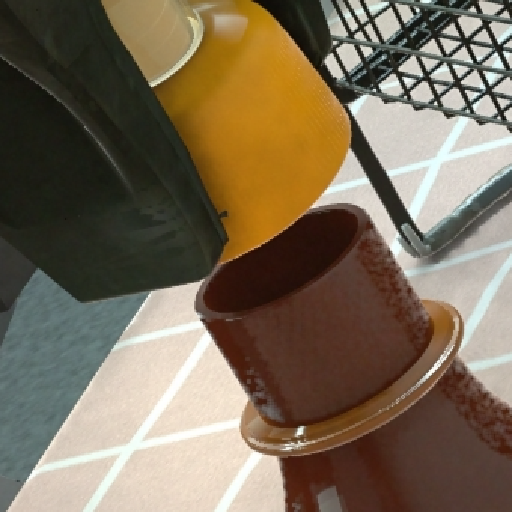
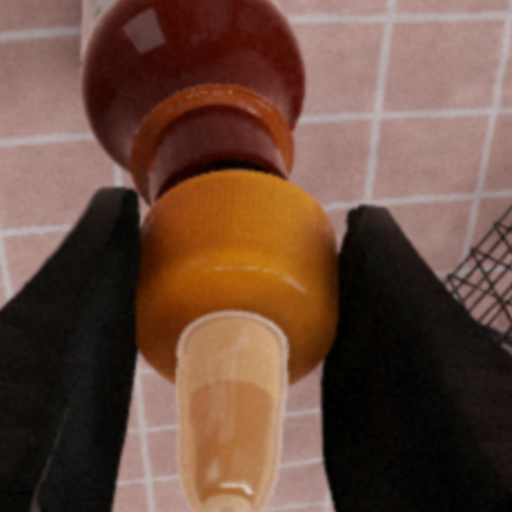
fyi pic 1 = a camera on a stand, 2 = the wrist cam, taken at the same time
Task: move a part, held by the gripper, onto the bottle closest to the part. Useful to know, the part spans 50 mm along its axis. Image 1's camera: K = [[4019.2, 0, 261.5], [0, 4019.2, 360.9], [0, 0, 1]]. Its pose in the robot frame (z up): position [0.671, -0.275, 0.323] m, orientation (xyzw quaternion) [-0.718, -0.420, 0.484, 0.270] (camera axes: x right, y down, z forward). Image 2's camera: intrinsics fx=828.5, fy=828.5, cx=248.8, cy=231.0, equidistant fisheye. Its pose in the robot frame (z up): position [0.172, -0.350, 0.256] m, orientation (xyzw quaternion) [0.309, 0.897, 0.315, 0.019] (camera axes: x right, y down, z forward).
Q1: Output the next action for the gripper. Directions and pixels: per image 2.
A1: Swing the part's tail end 9.3 deg right, pivoting on its leading end. Then slide it straight on.
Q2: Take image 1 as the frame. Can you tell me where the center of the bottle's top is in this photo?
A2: (280, 260)
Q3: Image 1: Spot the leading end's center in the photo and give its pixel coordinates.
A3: (237, 185)
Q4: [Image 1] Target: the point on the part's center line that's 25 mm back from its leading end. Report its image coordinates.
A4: (138, 33)
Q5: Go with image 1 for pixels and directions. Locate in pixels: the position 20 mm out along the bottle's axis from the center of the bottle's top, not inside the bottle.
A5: (204, 128)
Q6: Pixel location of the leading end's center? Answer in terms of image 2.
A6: (236, 250)
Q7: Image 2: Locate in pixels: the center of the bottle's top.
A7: (224, 213)
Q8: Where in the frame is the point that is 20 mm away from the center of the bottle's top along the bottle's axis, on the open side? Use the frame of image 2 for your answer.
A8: (242, 286)
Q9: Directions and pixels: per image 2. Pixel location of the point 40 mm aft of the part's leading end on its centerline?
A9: (235, 454)
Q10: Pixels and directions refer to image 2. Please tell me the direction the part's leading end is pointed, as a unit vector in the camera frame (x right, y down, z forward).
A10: [-0.01, -0.62, 0.78]
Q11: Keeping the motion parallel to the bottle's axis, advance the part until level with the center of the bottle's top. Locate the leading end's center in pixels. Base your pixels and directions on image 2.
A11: (226, 211)
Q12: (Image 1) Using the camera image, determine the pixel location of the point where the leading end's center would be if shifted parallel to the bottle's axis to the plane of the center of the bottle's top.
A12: (280, 258)
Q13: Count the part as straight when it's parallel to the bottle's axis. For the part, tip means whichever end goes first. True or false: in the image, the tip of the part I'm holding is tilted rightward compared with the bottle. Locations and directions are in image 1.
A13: True
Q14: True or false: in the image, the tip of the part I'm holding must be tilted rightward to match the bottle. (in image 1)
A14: False
